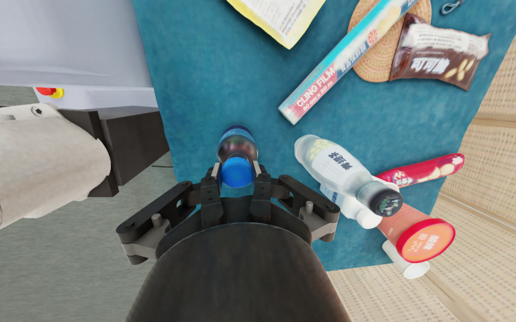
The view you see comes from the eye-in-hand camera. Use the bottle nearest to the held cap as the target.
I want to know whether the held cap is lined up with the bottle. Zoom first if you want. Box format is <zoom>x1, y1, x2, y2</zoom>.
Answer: <zoom>180, 110, 280, 210</zoom>
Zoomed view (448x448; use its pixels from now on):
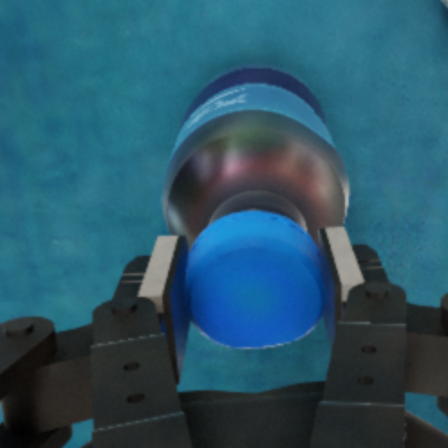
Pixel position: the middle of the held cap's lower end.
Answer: (255, 269)
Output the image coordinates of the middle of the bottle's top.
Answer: (256, 253)
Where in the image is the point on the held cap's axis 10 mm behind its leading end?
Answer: (255, 291)
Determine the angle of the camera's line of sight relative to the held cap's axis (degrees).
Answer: 31.3 deg
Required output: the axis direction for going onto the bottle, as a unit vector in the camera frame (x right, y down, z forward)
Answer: [-0.11, -0.37, 0.92]
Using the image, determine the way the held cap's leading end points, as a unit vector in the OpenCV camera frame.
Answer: [-0.11, -0.47, 0.88]
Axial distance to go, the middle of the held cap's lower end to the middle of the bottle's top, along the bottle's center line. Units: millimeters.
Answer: 14.7 mm
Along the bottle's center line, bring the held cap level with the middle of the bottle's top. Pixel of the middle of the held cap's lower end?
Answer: (255, 247)
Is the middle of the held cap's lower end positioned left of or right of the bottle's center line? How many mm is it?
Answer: left, 0.3 mm
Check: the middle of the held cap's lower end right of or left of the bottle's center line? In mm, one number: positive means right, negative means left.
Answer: -0.3
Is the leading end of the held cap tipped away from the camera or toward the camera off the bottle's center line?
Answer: toward
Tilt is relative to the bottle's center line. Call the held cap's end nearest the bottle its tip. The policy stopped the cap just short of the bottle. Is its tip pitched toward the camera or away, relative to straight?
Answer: Its tip is pitched toward the camera.
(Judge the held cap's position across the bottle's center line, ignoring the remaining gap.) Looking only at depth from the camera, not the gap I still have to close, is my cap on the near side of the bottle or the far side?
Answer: It's on the near side.
